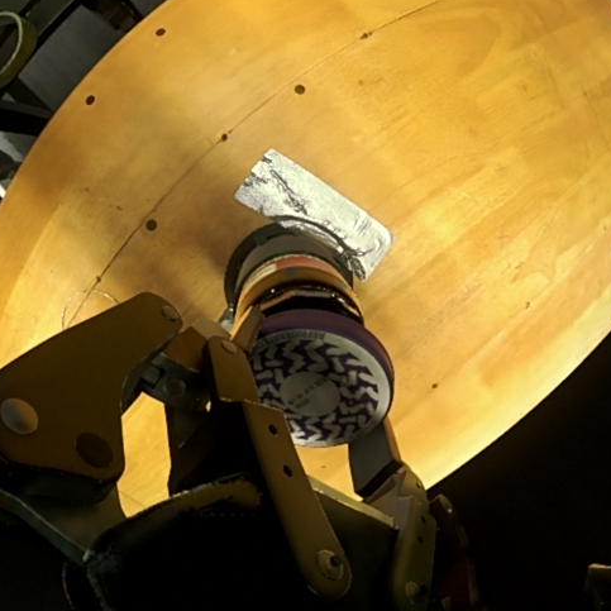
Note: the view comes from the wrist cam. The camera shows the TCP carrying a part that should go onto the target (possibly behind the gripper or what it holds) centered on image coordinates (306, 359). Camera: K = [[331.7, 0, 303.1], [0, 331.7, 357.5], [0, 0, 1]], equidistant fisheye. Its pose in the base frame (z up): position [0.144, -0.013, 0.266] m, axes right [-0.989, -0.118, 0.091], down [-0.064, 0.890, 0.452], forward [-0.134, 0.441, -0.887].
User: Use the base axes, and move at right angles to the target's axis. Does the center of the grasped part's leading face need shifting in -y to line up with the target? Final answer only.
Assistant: yes
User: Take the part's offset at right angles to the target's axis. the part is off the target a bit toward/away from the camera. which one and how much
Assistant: away, 2.5 mm
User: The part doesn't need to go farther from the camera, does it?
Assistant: No, it doesn't.
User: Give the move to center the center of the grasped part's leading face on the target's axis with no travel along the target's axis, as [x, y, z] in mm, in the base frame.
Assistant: [1.2, -2.2, 0.0]
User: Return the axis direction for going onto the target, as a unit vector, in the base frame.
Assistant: [0.00, 0.00, -1.00]
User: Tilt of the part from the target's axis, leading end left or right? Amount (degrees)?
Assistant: right, 15 degrees
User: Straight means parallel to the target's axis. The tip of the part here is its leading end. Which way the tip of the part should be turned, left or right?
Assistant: It should be turned to the left.
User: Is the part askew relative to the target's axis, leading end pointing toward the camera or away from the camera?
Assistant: toward
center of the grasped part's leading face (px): (312, 380)
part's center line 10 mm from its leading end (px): (309, 397)
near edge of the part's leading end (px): (293, 309)
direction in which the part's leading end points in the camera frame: [0.14, -0.60, 0.79]
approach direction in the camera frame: [-0.09, -0.45, 0.89]
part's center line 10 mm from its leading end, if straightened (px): (315, 394)
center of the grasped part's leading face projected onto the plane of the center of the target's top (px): (308, 364)
